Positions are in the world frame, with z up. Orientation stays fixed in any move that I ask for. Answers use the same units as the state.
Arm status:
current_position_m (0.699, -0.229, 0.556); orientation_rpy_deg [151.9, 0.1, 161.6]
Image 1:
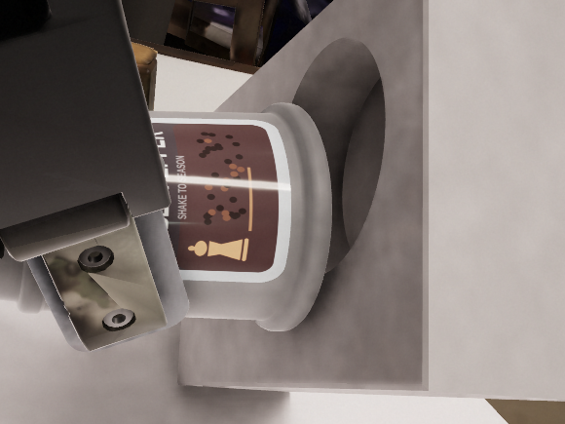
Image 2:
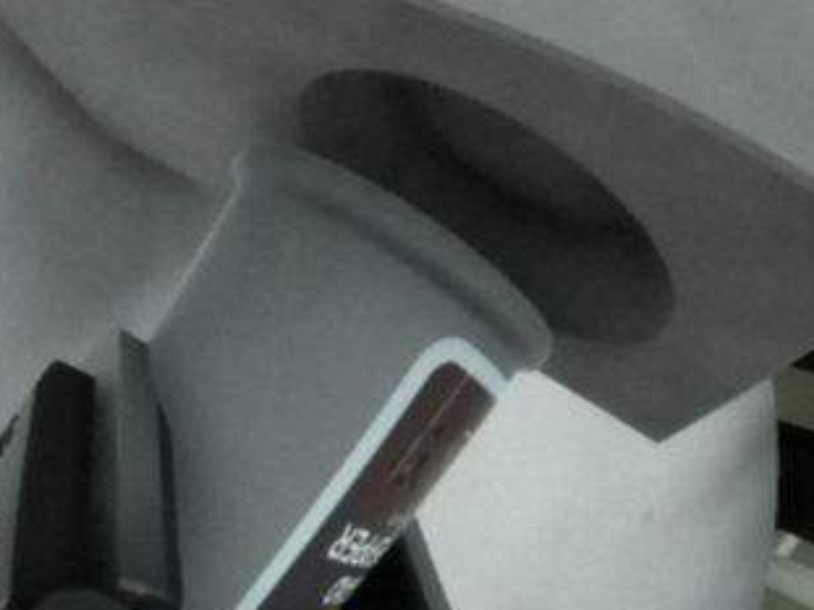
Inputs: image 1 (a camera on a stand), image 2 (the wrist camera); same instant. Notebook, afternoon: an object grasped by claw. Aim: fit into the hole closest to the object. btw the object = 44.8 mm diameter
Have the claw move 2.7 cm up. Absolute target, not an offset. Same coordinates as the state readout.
(0.699, -0.229, 0.583)
